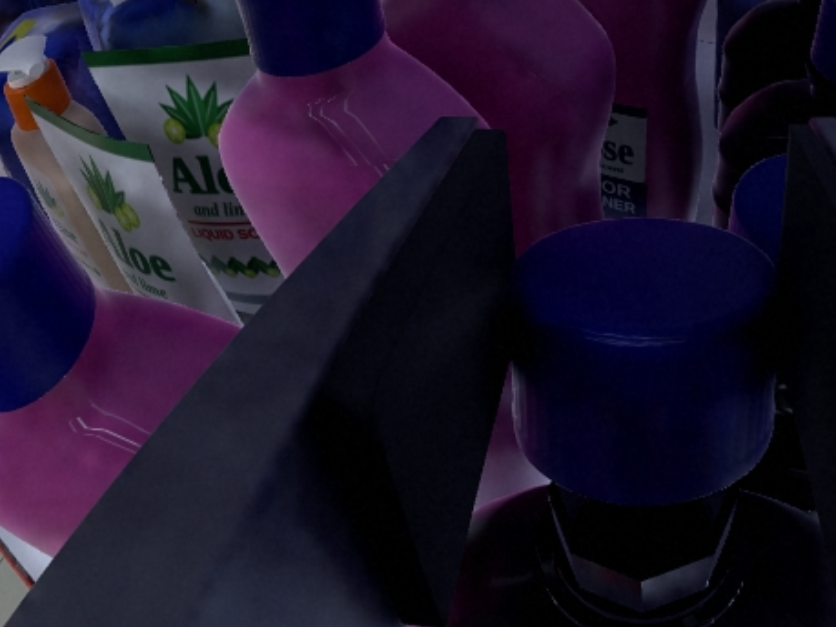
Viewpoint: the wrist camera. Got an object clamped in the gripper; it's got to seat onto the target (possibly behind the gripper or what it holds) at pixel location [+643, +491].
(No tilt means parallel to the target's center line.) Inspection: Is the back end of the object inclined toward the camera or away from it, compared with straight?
The back end is inclined 21° away from the camera.
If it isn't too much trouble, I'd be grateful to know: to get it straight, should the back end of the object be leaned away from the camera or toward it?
Toward
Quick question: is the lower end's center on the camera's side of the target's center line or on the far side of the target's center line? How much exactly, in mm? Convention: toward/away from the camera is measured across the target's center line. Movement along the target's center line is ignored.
Far side, 3.9 mm
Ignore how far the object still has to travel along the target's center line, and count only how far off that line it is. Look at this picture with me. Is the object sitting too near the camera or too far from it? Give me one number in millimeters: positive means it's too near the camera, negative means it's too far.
-3.9 mm
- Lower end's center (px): (643, 417)
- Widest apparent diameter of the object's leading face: 259 px
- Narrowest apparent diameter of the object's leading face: 157 px
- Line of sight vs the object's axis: 52°
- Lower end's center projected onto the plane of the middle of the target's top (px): (643, 463)
